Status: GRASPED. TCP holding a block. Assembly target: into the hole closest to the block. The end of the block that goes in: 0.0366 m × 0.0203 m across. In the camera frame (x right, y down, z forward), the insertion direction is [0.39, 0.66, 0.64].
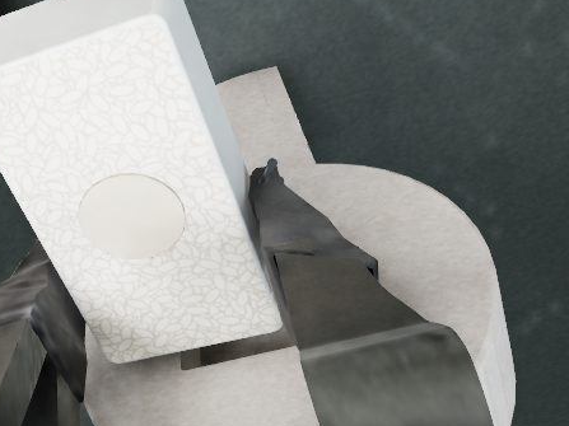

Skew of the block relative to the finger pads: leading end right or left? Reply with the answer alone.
Right
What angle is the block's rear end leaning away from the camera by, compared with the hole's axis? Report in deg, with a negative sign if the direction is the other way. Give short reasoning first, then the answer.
If it were straight, the block would be seen about 45° from end-on
It's seen about 49° from end-on
Its rear end leans 49 - 45 = 4° away from the camera, so its leading end points towards the camera
Answer: 4
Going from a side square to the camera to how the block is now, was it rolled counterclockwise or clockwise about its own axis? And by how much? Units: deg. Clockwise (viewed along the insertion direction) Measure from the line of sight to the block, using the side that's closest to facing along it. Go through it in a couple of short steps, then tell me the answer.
Across its leading end, its midline runs from [115, 332] to [282, 295]
Square to the camera, that would run from [117, 349] to [277, 278]
So it's rolled about 18° clockwise
Answer: Clockwise, 18°
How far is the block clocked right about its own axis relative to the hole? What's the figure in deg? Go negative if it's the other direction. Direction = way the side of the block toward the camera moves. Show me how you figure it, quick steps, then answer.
Across its leading end, its midline runs from [115, 332] to [282, 295]
Matched to the hole, that would run from [115, 333] to [282, 294]
So it's rolled about 1° left
Answer: -1
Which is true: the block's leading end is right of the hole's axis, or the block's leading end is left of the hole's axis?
Left
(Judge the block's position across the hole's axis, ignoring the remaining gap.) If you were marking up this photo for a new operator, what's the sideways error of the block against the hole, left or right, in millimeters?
Left, 14.1 mm
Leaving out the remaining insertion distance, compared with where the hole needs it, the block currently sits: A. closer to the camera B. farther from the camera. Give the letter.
B
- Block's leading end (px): [196, 314]
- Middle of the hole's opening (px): [270, 307]
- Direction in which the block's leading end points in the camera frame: [0.38, 0.72, 0.58]
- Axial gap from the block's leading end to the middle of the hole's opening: 3.4 mm
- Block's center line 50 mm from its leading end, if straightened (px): [104, 131]
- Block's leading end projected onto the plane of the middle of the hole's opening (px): [202, 324]
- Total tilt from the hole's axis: 5°
